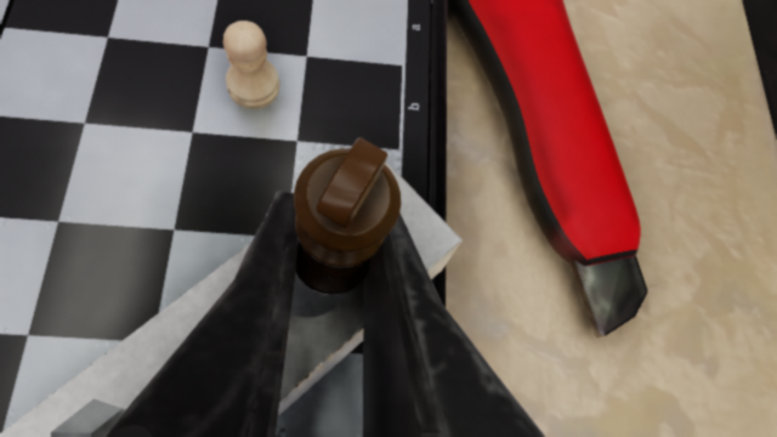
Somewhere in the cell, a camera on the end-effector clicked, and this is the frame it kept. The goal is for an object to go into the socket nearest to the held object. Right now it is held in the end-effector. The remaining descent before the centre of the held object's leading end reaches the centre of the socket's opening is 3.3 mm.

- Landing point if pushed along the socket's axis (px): (331, 262)
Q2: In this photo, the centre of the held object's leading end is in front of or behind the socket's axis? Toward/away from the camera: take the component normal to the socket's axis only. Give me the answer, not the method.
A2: Behind
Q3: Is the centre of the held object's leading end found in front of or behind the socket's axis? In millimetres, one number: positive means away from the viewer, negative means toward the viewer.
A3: 2.9
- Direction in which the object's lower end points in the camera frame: [-0.15, 0.28, 0.95]
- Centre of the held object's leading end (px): (331, 258)
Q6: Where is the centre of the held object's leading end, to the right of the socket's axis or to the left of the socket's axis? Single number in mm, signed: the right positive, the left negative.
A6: 5.4
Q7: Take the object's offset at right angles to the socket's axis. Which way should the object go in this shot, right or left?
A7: It should go left.
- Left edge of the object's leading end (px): (292, 259)
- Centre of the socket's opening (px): (308, 275)
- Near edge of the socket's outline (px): (309, 317)
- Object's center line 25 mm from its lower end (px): (339, 229)
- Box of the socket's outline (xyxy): [265, 235, 350, 317]
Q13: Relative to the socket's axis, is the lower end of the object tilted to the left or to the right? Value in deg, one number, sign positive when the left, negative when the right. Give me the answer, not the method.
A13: 3
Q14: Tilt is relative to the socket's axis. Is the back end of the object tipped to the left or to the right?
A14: right
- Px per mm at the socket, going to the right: 4.3
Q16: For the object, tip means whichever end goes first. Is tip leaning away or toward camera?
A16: away
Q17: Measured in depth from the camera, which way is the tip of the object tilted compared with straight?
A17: Away from the camera
